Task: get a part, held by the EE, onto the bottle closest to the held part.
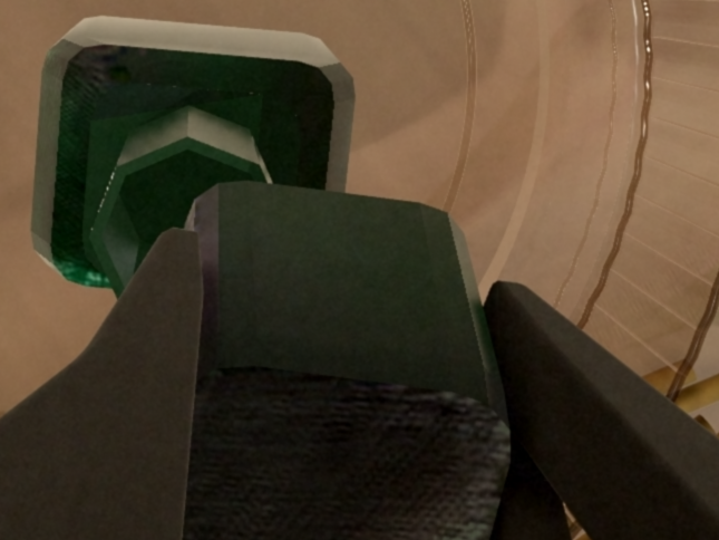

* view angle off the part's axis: 31°

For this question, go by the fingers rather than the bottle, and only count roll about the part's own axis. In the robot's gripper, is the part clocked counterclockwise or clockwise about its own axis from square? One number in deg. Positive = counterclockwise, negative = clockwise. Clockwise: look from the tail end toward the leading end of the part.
3

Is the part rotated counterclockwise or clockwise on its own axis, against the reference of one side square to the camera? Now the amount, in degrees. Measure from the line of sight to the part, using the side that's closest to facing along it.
clockwise, 13°

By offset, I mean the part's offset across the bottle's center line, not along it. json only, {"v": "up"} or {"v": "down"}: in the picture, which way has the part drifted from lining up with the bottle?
{"v": "down"}

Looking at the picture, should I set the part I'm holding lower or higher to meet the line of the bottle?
higher

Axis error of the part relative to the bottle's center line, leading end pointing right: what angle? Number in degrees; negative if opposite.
3

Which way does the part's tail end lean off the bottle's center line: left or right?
left
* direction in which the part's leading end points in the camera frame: [0.08, -0.39, 0.92]
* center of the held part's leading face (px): (312, 308)
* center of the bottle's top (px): (189, 236)
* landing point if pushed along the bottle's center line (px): (303, 279)

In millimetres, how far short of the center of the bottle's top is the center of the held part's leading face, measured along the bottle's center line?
Unclear from nearly end-on: roughly 3 to 19 mm. A side view would help.

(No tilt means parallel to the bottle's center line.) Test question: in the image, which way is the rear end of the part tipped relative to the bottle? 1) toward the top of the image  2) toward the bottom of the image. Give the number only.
2

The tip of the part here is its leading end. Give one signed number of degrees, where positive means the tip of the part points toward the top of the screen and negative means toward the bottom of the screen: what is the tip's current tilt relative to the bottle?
15
